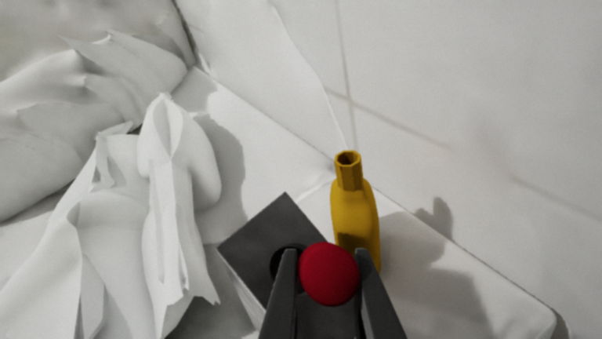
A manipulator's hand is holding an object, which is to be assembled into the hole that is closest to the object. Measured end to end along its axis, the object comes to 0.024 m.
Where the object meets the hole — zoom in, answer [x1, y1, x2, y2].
[250, 209, 380, 339]
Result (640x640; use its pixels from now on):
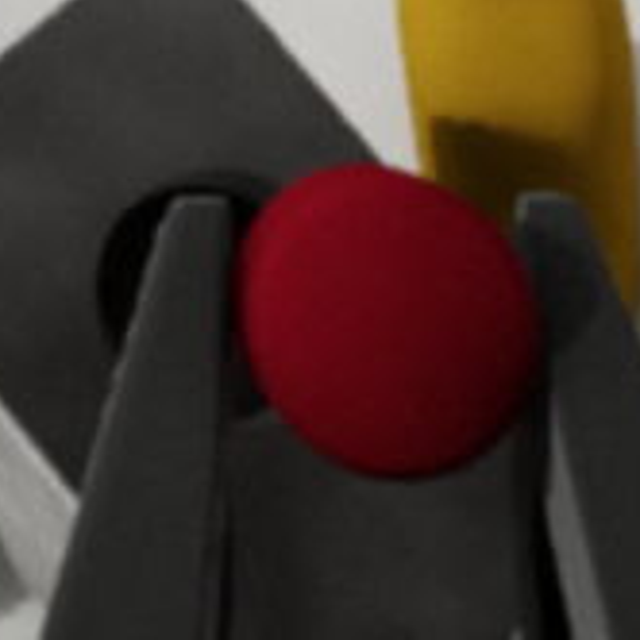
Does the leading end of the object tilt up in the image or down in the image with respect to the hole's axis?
Up
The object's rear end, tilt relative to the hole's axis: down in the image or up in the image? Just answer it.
Down
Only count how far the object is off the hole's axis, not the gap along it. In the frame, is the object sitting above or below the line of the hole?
Below
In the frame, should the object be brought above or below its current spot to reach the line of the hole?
Above
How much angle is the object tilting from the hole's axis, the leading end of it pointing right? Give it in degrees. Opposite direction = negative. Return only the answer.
5
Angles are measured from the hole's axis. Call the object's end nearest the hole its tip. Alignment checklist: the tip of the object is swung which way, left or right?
right
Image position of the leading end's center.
(369, 307)
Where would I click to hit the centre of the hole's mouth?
(222, 298)
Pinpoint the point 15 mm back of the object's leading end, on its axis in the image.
(405, 323)
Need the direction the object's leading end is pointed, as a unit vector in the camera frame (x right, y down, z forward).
[-0.07, 0.19, 0.98]
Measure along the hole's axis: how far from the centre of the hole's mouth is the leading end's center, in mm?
Can't tell exactly when looking along the axis: probably 15 to 32 mm. A look from the side would help.
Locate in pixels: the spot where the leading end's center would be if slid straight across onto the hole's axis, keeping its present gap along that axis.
(286, 279)
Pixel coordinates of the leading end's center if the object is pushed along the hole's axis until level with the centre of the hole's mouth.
(291, 321)
